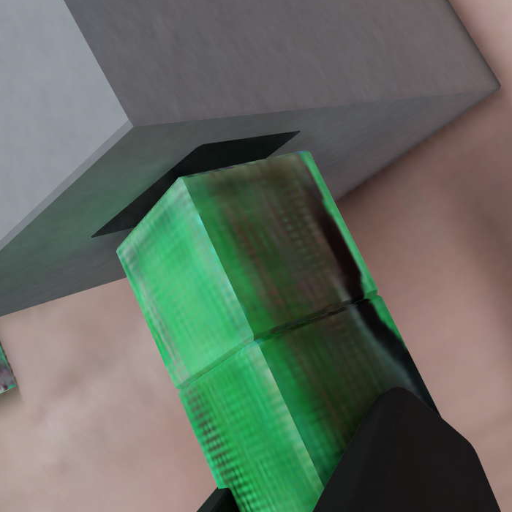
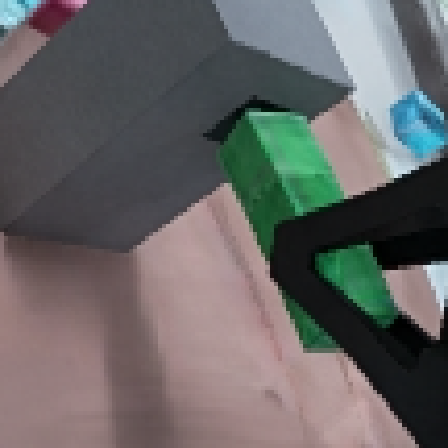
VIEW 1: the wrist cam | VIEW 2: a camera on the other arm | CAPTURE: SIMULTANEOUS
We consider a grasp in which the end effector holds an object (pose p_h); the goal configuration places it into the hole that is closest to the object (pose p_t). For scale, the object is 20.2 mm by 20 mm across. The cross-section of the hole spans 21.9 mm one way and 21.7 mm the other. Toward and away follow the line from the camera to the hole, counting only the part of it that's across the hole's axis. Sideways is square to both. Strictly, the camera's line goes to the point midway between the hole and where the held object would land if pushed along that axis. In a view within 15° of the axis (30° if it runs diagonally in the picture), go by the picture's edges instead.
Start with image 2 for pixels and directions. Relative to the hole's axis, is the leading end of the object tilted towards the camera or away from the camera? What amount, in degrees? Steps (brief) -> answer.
If it were straight, the object would be seen about 64° from end-on
It's seen about 60° from end-on
Its back end leans 64 - 60 = 4° towards the camera, so its leading end points away from the camera
Final answer: Away, 4°

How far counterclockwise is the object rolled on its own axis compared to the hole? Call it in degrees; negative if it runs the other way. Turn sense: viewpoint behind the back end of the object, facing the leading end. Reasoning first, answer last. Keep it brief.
Across its leading end, its midline runs from x=229, y=132 to x=287, y=135
Matched to the hole, that would run from x=235, y=125 to x=282, y=142
So it's rolled about 17° counterclockwise
Final answer: 17

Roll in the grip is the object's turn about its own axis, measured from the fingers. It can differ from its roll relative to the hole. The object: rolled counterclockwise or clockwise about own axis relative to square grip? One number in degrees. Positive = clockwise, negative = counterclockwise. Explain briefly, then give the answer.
Across its leading end, its midline runs from x=229, y=132 to x=287, y=135
Square in the fingers, that would run from x=235, y=125 to x=281, y=142
So it's rolled about 18° counterclockwise
Final answer: -18

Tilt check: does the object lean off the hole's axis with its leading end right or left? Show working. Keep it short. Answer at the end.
Leading end at x=259, y=134
30 mm back along its center line: x=306, y=228
If it were straight, that would be at x=299, y=234
The difference has a component of 7.9 px right
At about 3.61 px/mm, that's 7.9 / 3.61 = 2.2 mm
Its back end leans asin(2.2 / 30) = 4° that way, so its leading end points left
Final answer: Left
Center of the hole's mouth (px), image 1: x=197, y=183
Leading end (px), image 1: x=210, y=199
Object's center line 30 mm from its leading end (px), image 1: x=312, y=419
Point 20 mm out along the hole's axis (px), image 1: x=273, y=320
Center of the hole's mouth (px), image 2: x=252, y=125
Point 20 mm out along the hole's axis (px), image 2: x=279, y=190
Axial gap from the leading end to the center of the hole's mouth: 2.8 mm
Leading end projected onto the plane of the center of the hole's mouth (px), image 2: x=255, y=125
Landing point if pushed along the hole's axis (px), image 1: x=199, y=180
